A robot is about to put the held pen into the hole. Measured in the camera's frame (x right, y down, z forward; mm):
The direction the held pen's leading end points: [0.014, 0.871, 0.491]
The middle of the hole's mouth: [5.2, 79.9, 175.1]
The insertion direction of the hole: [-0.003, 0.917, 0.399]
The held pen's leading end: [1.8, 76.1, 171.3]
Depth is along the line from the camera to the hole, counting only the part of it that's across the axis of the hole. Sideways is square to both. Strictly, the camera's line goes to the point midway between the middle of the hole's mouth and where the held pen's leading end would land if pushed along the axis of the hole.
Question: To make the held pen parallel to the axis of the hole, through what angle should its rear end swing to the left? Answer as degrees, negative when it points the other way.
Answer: -1
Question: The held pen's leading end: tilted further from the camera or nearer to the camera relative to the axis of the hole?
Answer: further
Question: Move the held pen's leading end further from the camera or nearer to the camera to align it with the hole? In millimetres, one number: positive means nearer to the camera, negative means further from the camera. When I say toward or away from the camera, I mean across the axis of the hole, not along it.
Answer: -2.1
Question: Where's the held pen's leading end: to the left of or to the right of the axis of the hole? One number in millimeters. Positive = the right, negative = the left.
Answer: -3.3
